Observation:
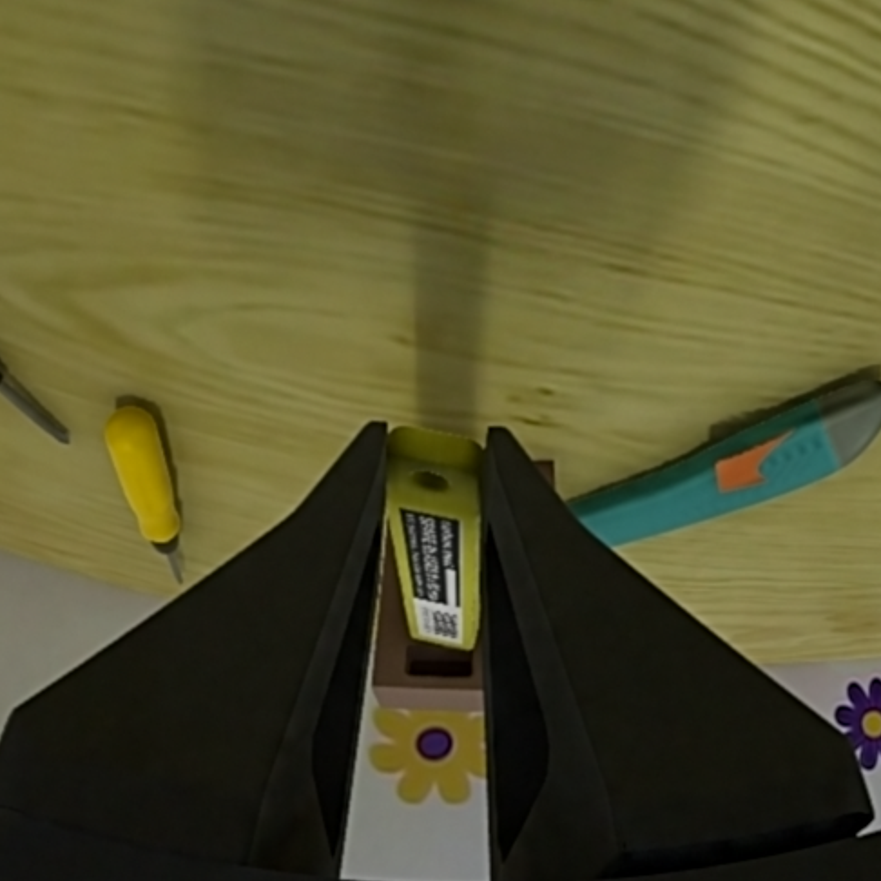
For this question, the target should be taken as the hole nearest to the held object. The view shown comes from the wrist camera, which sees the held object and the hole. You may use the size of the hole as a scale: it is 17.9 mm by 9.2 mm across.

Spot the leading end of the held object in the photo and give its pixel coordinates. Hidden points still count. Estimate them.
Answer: [444, 631]

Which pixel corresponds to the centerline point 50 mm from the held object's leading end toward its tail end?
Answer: [441, 568]

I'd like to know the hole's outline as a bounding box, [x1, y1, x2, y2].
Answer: [404, 644, 473, 677]

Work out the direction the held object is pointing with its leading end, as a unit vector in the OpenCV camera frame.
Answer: [0.03, 0.71, 0.71]

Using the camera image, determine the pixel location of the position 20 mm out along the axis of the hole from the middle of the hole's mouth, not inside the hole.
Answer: [436, 638]

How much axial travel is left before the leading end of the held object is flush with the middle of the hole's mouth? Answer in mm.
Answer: 3 mm

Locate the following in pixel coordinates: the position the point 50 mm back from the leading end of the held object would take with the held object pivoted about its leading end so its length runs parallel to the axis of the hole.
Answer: [438, 554]

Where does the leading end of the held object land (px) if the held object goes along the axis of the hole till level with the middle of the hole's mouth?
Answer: [445, 635]

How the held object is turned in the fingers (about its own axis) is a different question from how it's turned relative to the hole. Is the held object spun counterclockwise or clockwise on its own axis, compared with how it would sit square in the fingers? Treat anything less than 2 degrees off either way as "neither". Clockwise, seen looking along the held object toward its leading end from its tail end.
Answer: clockwise

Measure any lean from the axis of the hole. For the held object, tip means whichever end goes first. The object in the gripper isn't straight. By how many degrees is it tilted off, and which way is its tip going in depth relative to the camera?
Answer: 3.9°, tip away from the camera

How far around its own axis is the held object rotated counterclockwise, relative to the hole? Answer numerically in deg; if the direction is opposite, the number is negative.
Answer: -11.5

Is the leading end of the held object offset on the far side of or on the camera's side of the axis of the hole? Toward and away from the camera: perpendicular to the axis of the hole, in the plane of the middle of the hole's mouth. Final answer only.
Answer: far side

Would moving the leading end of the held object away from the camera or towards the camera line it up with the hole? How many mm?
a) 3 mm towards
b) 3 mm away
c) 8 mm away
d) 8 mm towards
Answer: d

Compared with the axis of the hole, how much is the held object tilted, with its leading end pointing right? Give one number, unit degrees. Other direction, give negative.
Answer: -0.3

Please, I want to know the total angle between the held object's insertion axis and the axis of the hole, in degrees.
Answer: 3.9 degrees
